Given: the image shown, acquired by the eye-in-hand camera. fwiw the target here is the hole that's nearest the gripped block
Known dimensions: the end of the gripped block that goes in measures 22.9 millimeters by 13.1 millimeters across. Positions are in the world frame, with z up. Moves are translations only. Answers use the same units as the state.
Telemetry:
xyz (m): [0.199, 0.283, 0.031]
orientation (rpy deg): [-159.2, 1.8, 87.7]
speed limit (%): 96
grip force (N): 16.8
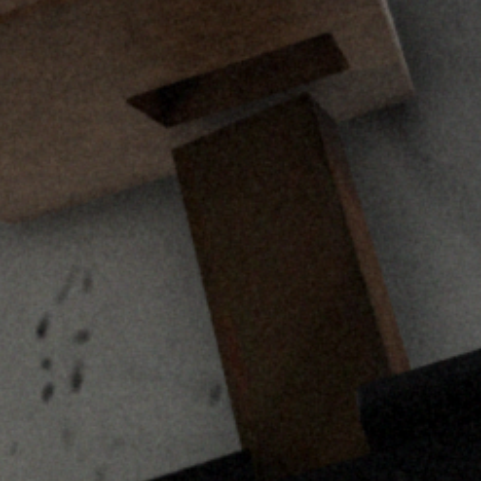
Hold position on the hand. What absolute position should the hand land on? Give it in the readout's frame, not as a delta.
[0.199, 0.283, 0.031]
